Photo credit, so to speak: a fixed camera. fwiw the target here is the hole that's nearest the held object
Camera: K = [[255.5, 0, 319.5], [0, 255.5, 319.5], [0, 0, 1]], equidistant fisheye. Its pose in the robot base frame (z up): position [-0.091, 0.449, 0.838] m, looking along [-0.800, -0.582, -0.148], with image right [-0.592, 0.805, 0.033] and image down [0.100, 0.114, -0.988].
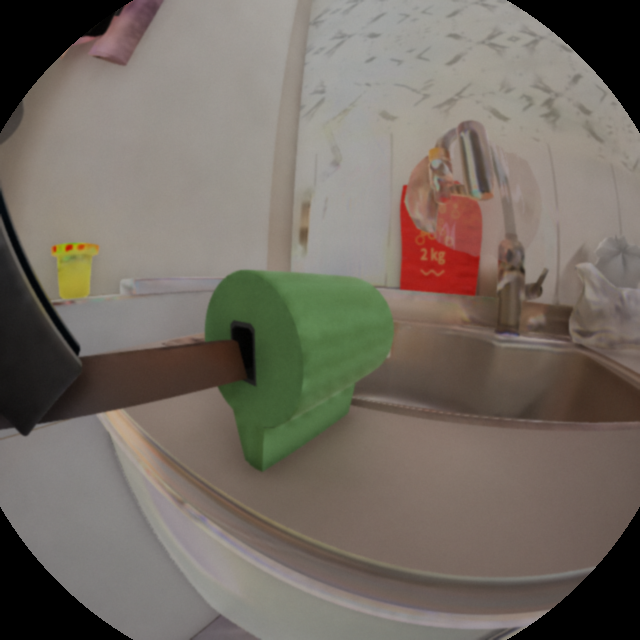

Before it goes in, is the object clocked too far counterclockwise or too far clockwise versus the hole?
counterclockwise

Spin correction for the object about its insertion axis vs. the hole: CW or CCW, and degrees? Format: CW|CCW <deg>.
CW 25

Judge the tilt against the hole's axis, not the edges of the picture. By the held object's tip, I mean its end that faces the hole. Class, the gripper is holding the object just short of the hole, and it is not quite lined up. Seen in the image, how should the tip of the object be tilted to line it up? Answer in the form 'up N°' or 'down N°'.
up 2°

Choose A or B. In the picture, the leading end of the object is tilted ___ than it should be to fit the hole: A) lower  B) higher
A

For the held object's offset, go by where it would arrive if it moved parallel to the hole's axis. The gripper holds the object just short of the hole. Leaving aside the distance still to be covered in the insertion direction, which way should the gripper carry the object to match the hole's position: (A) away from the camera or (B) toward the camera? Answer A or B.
A

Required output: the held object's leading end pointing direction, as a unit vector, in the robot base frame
[-1.00, 0.01, -0.04]

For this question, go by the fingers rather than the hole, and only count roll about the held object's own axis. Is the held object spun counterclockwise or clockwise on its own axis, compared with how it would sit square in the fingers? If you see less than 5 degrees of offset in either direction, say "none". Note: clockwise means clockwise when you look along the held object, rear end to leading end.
Counterclockwise

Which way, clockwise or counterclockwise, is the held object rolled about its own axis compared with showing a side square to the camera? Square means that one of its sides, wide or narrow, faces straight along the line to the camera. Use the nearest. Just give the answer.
Counterclockwise

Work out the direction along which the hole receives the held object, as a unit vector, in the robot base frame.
[-1.00, 0.00, 0.00]

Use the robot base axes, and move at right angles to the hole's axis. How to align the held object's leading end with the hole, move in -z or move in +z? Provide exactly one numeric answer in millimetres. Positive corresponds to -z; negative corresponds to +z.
-1

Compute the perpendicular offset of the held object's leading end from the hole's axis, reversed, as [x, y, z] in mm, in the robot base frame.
[0.0, -4.1, 0.5]

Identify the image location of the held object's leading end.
x=242, y=358

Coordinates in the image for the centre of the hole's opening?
x=242, y=352

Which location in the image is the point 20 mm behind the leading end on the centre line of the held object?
x=181, y=370

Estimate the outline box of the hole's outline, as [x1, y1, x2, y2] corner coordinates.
[232, 325, 254, 379]

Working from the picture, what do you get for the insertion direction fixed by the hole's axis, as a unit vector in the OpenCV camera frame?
[0.59, -0.10, 0.80]

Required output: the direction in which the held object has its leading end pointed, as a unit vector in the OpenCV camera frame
[0.60, -0.06, 0.80]

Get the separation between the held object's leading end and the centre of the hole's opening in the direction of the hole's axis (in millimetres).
3

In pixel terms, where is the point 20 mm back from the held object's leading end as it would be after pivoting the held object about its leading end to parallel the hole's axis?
x=181, y=373

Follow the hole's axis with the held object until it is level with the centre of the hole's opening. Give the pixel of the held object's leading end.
x=250, y=356
